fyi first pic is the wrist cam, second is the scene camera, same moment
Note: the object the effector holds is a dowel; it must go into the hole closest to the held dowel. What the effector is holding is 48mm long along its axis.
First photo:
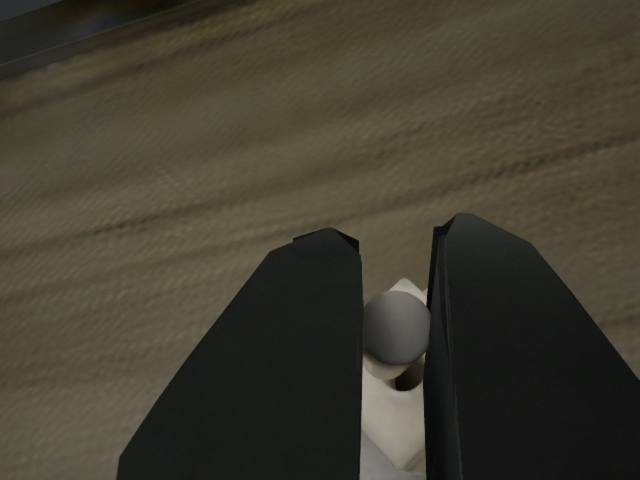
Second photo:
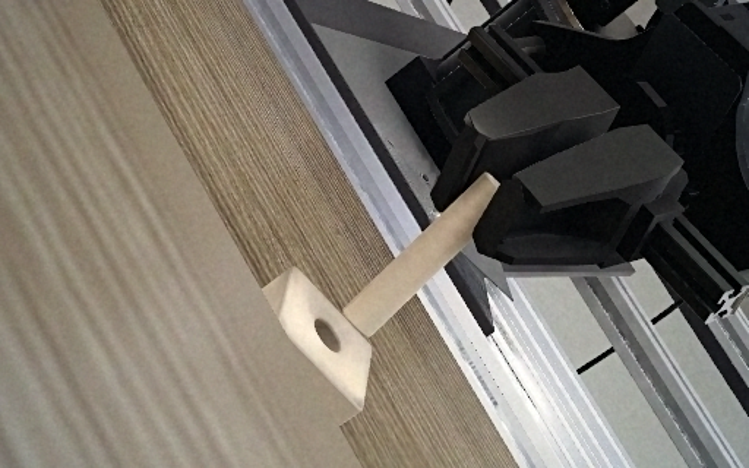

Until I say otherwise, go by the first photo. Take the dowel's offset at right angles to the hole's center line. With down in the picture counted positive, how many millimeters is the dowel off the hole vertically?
-1 mm
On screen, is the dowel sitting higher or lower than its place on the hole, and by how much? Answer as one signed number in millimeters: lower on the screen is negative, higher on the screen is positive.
+1 mm
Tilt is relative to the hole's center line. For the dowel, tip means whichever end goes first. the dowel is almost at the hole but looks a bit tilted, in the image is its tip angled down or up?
its tip is angled up.
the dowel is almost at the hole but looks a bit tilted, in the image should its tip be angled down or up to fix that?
its tip should be angled down.
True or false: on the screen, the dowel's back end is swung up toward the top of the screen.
False
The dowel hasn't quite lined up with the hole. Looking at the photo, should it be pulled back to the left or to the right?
It should be pulled back to the right.
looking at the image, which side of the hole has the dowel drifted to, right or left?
left
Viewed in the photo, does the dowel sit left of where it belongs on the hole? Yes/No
Yes
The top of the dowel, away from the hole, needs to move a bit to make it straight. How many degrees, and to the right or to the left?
12° to the left
